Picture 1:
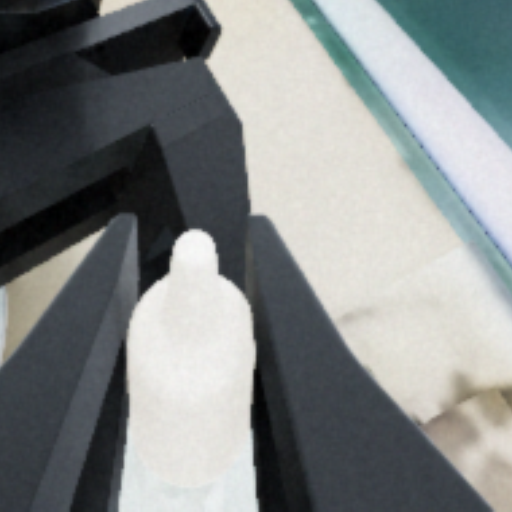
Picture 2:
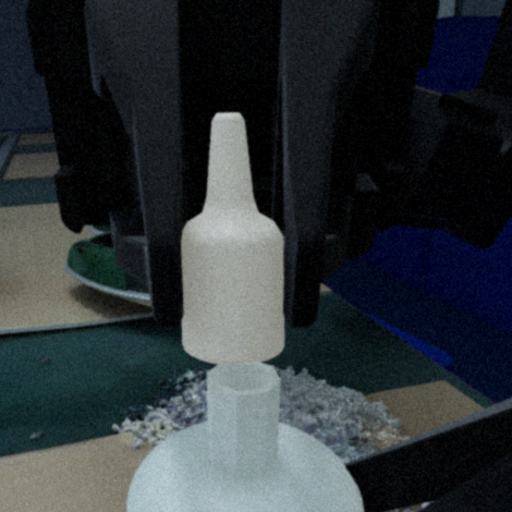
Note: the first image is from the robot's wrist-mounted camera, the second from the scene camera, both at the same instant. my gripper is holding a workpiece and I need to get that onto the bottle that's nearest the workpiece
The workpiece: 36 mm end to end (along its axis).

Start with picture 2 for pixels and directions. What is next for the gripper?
Shift the workpiece 0.002 m right and 0.002 m to the far side. Then push it straight on.
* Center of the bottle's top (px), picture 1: (178, 452)
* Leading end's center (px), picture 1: (190, 407)
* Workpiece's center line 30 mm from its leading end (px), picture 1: (187, 273)
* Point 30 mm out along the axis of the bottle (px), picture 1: (176, 320)
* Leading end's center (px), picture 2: (233, 342)
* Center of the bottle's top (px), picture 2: (243, 376)
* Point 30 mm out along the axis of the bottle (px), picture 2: (242, 206)
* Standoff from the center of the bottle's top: 0.008 m
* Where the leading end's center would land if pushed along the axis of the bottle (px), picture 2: (233, 381)
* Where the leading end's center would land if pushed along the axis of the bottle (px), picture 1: (190, 437)
